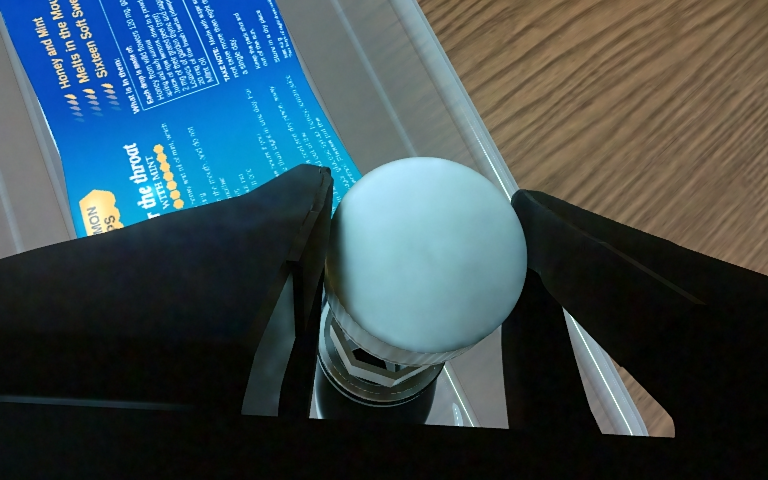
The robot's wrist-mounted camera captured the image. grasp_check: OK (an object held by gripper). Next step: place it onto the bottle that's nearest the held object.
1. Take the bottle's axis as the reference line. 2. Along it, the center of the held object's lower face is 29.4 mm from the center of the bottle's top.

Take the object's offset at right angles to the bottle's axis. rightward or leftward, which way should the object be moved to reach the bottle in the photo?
leftward
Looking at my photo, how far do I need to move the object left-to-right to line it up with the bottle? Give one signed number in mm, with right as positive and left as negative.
-1 mm
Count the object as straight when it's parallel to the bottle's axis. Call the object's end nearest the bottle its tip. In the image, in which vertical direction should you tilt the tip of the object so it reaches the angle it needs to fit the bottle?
Down
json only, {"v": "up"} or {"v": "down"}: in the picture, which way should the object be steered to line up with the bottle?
{"v": "down"}
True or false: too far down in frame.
False
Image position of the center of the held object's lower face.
(414, 274)
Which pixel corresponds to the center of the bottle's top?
(390, 319)
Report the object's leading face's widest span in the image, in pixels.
182
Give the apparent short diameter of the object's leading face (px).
174
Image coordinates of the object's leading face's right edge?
(503, 276)
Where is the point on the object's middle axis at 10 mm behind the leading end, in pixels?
(423, 259)
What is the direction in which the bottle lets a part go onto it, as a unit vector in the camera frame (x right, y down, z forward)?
[-0.08, 0.33, 0.94]
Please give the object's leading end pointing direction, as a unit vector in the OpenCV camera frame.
[-0.08, 0.28, 0.96]
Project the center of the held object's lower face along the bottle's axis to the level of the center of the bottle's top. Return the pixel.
(396, 314)
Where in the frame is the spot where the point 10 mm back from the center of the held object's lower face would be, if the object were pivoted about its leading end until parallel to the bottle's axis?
(423, 255)
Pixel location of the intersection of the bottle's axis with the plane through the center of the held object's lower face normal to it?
(407, 281)
